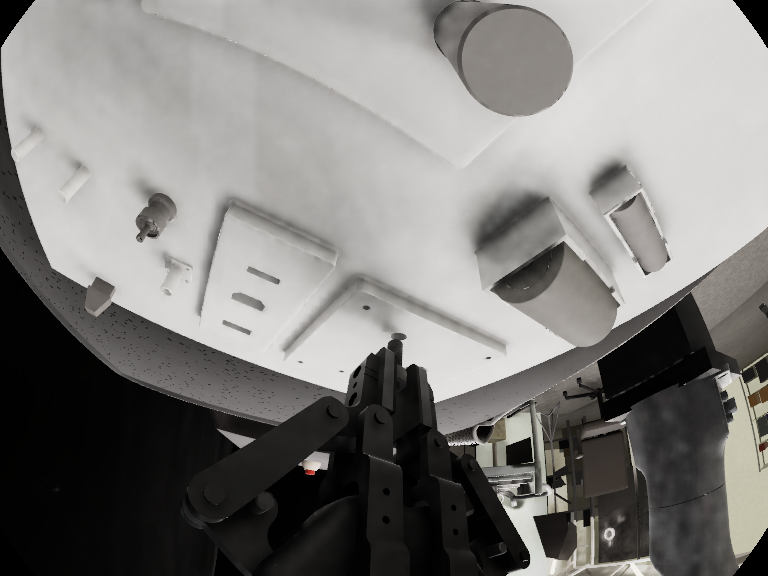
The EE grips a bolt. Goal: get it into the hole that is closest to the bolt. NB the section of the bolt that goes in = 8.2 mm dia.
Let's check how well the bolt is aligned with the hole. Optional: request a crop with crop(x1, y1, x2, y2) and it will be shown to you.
crop(340, 290, 440, 390)
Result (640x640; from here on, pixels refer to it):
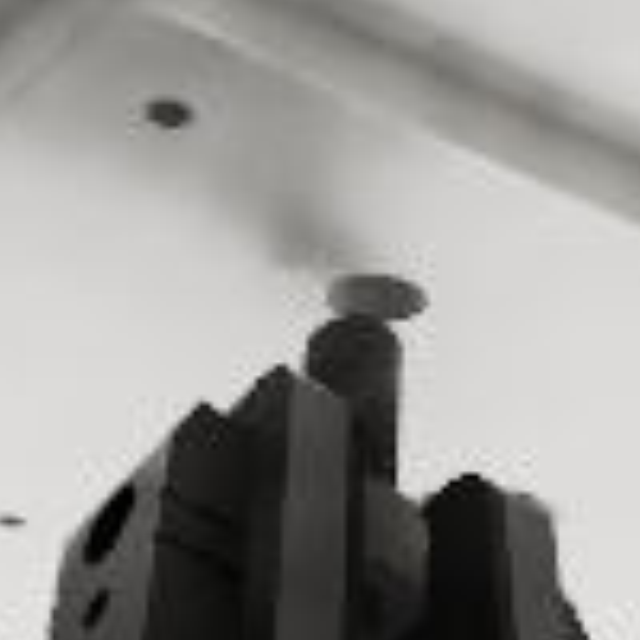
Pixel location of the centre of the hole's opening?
[374, 300]
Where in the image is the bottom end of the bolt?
[353, 348]
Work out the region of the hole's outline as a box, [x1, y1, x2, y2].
[323, 275, 425, 324]
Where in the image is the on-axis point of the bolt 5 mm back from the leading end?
[351, 389]
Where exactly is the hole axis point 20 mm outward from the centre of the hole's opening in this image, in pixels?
[363, 513]
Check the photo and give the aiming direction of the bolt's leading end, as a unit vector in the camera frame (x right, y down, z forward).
[0.07, -0.54, 0.84]
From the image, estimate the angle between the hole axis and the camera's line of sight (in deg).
61
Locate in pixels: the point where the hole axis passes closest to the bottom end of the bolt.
[371, 363]
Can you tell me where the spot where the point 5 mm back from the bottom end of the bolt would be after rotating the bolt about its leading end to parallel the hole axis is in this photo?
[350, 401]
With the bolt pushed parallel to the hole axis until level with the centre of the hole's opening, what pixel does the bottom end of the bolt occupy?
[357, 284]
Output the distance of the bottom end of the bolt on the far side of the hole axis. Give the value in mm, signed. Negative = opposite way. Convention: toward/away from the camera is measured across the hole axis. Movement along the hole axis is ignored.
-2.7
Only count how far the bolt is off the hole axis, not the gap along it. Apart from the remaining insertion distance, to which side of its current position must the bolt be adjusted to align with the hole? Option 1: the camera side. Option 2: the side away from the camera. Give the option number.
2
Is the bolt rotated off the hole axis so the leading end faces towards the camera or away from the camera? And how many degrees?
20 degrees away
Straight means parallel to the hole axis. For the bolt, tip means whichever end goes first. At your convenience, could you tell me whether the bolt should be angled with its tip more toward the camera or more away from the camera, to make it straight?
Toward
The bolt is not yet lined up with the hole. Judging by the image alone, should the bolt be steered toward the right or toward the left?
Toward the right
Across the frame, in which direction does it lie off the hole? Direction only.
left
